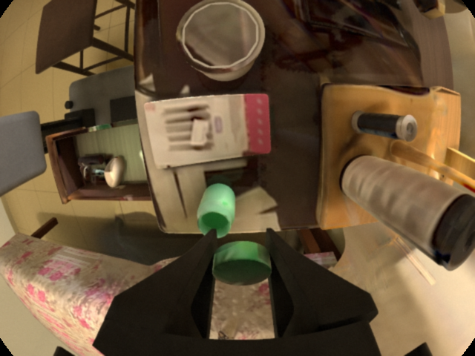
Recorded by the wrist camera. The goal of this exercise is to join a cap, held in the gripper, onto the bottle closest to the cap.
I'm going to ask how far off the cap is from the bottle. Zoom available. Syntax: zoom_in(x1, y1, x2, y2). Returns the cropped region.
zoom_in(180, 140, 350, 310)
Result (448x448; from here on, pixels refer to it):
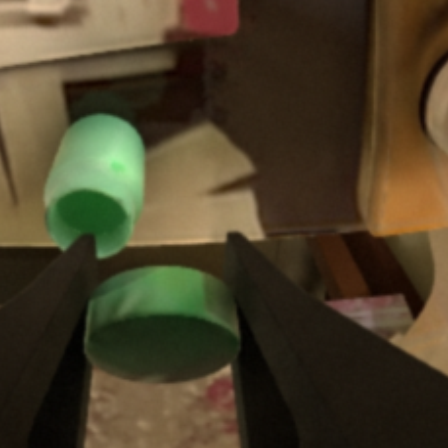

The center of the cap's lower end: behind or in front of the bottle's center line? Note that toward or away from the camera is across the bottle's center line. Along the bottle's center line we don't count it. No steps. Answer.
in front

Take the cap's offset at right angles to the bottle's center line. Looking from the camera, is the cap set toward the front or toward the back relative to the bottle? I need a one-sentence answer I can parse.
It is set toward the front.

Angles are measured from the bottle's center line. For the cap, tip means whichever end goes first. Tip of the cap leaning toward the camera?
Yes

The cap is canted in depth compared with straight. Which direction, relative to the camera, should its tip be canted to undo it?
Away from the camera

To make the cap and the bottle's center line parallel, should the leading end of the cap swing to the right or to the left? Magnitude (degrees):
1.5° right
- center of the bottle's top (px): (88, 225)
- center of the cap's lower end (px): (161, 307)
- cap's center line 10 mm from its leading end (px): (162, 350)
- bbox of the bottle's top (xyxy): [44, 186, 133, 260]
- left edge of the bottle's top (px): (43, 220)
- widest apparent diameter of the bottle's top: 90 px
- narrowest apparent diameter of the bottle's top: 73 px
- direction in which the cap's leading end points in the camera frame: [0.00, -0.57, 0.82]
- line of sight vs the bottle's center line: 34.7°
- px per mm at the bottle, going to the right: 3.6
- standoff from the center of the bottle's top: 41 mm
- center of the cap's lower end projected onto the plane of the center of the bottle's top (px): (158, 202)
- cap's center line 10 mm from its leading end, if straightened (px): (162, 342)
